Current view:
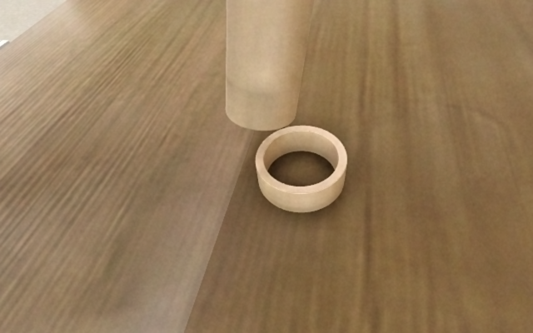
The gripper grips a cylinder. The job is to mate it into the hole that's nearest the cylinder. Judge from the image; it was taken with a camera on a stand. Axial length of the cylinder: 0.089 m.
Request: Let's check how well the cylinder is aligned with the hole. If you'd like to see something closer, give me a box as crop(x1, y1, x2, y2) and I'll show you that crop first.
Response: crop(110, 0, 410, 300)
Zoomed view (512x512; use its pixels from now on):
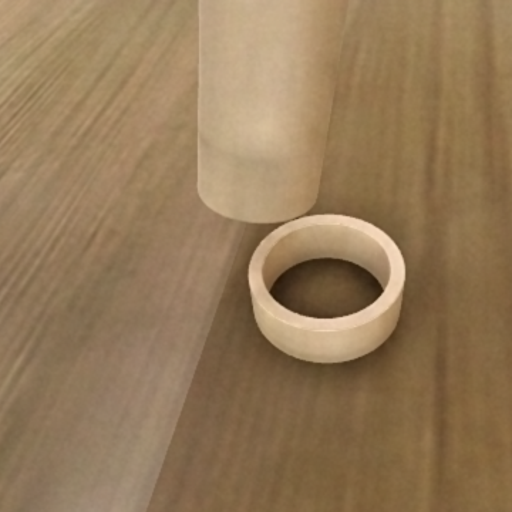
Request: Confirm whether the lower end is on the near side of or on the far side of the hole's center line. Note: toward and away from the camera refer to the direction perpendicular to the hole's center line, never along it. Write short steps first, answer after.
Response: Lower end at (257, 191), hole at (325, 267)
Gap along the axis ≈ 18.4 mm
Pushed straight in, it lands at (264, 242)
Its miss has a component of 28.7 px to the far side
Scale that way ≈ 2.73 px/mm
Offset = 28.7 / 2.73 = 10.5 mm
Answer: Far side
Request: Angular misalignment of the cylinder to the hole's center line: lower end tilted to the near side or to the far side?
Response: Near side
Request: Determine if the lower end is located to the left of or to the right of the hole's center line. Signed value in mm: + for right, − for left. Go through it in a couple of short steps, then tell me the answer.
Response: Lower end at (257, 191), hole at (325, 267)
Gap along the axis ≈ 18.4 mm
Pushed straight in, it lands at (264, 242)
Its miss has a component of 59.7 px left
Scale that way ≈ 3.76 px/mm
Offset = 59.7 / 3.76 = 15.9 mm
Answer: -15.9
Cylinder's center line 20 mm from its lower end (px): (263, 115)
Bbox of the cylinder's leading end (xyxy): [197, 162, 317, 225]
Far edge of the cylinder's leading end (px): (256, 161)
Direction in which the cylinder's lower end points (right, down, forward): [-0.07, 0.75, 0.66]
